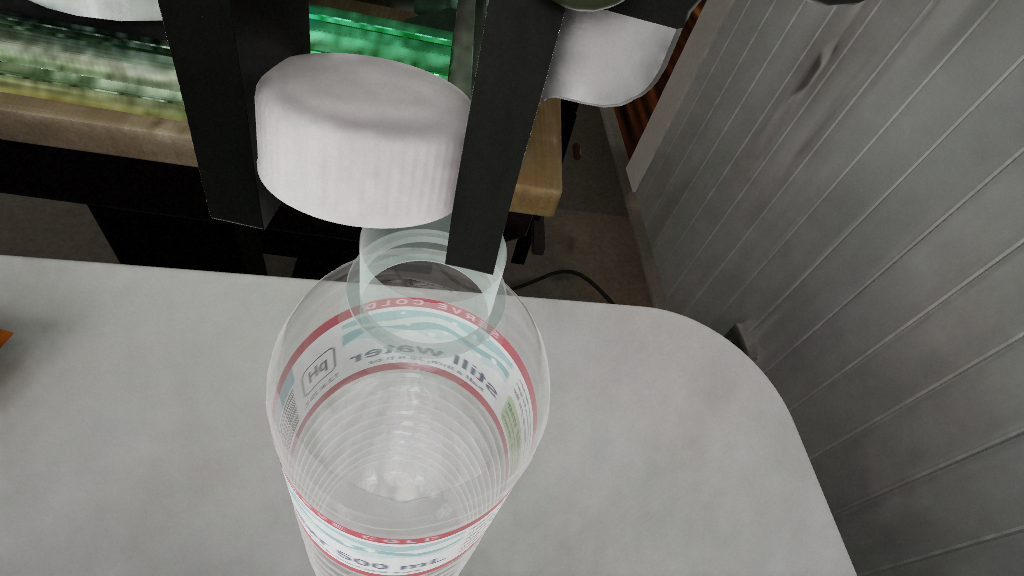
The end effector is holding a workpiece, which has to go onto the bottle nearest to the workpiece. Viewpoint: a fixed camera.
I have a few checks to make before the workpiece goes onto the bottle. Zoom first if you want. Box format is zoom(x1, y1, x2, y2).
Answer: zoom(130, 0, 590, 460)
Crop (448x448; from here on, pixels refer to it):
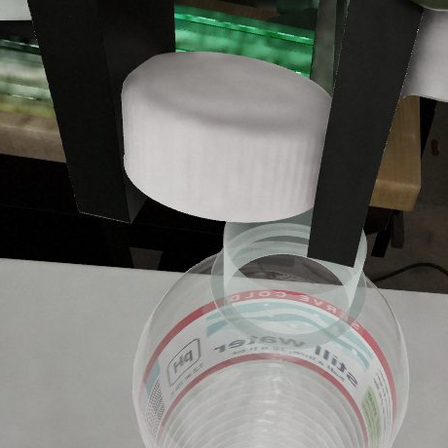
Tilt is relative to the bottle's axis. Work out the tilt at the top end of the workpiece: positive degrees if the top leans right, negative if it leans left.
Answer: +2°
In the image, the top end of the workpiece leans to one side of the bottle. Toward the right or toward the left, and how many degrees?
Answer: Toward the right, 2°
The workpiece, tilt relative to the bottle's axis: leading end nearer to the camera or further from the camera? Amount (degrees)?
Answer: Nearer, 12 degrees
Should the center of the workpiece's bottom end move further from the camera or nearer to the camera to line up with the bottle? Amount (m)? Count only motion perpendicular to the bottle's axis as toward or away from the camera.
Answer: Further, 0.0011 m
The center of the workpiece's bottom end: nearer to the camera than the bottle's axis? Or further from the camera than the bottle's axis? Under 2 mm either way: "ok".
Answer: ok
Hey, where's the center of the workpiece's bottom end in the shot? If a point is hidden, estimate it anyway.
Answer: [231, 166]
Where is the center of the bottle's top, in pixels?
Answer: [291, 278]
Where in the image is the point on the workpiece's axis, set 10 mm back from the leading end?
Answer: [236, 97]
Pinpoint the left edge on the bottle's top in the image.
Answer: [210, 271]
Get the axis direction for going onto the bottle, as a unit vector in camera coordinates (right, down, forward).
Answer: [-0.21, 0.61, 0.76]
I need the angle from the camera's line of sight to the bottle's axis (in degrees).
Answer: 38 degrees
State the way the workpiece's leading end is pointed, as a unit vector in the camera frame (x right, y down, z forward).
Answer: [-0.22, 0.76, 0.61]
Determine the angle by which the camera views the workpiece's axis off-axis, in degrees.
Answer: 61 degrees
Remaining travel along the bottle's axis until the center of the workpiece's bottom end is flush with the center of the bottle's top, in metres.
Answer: 0.0257 m
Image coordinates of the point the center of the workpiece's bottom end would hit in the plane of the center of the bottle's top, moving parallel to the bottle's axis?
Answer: [230, 278]
